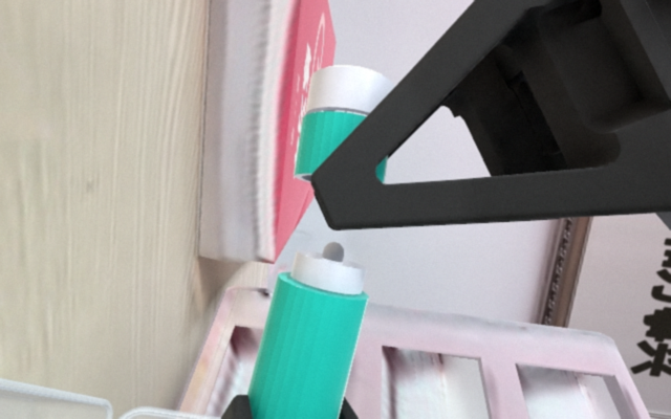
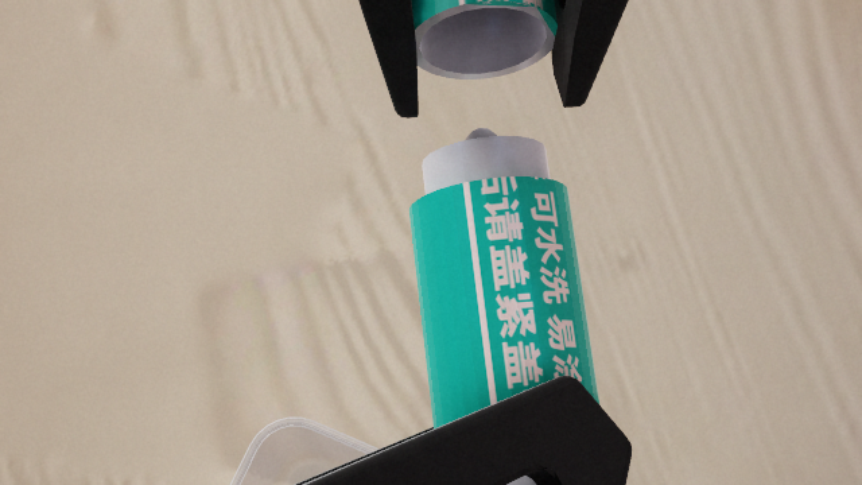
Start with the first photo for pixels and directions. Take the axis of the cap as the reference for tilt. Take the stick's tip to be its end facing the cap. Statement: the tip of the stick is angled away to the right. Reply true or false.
true
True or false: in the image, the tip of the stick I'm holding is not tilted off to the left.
True
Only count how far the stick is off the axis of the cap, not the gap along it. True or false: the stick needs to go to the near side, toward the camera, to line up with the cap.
False
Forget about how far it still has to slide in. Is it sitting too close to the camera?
Yes
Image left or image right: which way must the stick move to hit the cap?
Image left
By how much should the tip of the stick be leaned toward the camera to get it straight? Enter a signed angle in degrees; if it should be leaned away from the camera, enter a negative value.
-2°
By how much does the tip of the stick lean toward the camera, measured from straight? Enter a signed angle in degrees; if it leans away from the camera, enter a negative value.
2°
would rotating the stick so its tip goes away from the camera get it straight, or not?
yes
